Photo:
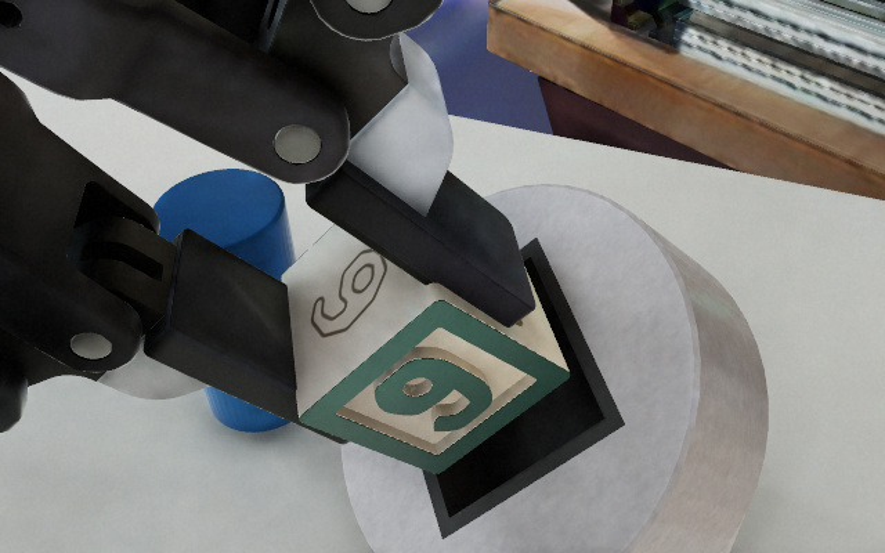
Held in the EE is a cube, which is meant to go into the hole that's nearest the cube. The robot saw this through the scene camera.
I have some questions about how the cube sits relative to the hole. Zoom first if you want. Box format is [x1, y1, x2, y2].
[190, 30, 690, 530]
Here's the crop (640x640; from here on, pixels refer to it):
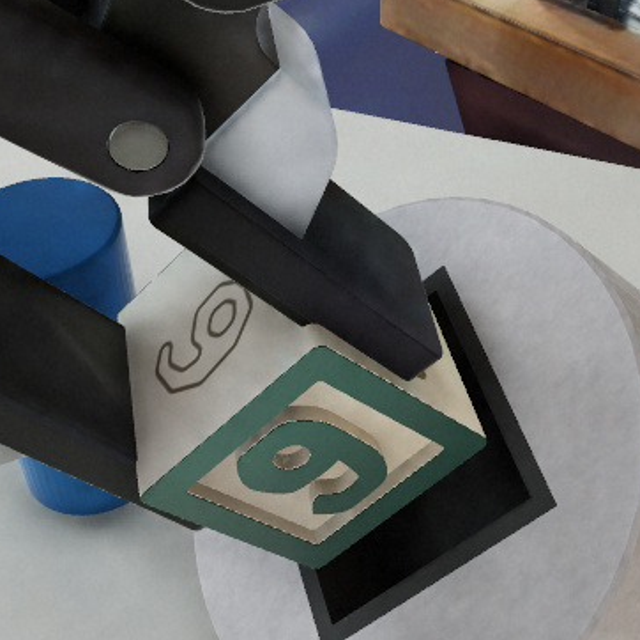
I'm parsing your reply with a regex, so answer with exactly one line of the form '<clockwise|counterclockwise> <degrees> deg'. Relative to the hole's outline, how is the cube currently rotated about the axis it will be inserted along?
counterclockwise 2 deg
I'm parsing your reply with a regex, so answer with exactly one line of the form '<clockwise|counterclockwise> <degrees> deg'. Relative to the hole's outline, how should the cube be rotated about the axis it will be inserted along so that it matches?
clockwise 2 deg
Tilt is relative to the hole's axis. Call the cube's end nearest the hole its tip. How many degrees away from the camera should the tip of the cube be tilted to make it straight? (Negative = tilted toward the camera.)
6°
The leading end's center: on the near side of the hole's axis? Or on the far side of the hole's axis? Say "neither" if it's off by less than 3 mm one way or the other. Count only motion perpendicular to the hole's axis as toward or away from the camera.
neither
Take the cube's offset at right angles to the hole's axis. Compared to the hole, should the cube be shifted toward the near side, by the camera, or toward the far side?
Toward the near side, 1.3 mm.
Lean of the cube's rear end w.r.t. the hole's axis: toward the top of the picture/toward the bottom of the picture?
up
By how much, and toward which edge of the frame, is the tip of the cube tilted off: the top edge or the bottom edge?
5° toward the bottom edge
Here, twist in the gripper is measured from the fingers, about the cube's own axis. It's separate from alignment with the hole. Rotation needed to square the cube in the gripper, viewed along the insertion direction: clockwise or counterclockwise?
Clockwise
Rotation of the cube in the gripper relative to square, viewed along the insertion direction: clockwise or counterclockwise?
Counterclockwise
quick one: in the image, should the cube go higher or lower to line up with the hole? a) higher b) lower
b
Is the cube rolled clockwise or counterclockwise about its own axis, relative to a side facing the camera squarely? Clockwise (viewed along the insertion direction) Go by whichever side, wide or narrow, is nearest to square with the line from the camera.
clockwise
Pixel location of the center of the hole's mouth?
(385, 453)
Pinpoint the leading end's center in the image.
(370, 418)
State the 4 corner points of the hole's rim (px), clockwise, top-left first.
(269, 418), (436, 289), (531, 498), (332, 625)
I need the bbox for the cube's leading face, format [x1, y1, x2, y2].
[273, 275, 491, 570]
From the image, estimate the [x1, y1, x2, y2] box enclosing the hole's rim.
[269, 289, 531, 625]
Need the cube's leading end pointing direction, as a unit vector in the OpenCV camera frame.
[0.68, 0.41, 0.62]
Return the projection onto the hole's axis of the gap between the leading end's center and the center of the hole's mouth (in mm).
3.9 mm
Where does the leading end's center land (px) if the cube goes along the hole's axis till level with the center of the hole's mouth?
(388, 425)
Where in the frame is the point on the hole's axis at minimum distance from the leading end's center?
(367, 447)
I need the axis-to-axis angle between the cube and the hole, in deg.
8 deg
